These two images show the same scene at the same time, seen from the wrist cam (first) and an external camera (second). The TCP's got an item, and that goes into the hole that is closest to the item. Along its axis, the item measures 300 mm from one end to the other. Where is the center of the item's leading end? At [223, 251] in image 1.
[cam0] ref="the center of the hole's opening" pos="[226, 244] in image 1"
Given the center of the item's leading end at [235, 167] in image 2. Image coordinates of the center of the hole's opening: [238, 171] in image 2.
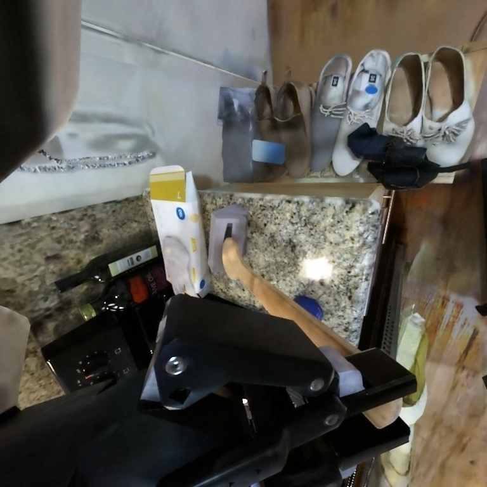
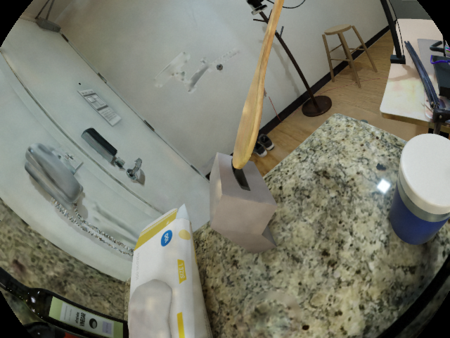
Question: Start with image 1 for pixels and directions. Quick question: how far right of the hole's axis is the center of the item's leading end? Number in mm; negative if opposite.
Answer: -9
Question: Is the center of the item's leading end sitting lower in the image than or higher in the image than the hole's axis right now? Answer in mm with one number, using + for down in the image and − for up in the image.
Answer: 9
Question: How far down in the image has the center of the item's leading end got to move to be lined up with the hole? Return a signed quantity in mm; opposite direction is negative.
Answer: -9
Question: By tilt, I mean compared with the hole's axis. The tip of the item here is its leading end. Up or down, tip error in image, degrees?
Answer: Down 9°
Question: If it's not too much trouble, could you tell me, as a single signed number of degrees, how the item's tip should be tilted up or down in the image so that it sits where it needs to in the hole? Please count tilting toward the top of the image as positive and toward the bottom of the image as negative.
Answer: +9°
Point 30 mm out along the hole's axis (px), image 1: [231, 251]
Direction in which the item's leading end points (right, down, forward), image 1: [-0.33, -0.21, 0.92]
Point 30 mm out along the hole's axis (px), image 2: [247, 146]
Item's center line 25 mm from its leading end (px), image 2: [241, 144]
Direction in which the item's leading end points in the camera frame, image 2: [-0.26, 0.93, 0.25]
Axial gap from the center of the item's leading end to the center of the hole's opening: 8 mm
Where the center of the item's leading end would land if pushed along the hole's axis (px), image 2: [232, 173]
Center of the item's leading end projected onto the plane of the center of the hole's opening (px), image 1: [222, 249]
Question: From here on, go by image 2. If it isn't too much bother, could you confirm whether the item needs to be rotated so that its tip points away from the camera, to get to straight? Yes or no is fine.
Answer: Yes
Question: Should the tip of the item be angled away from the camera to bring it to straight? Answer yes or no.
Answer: yes
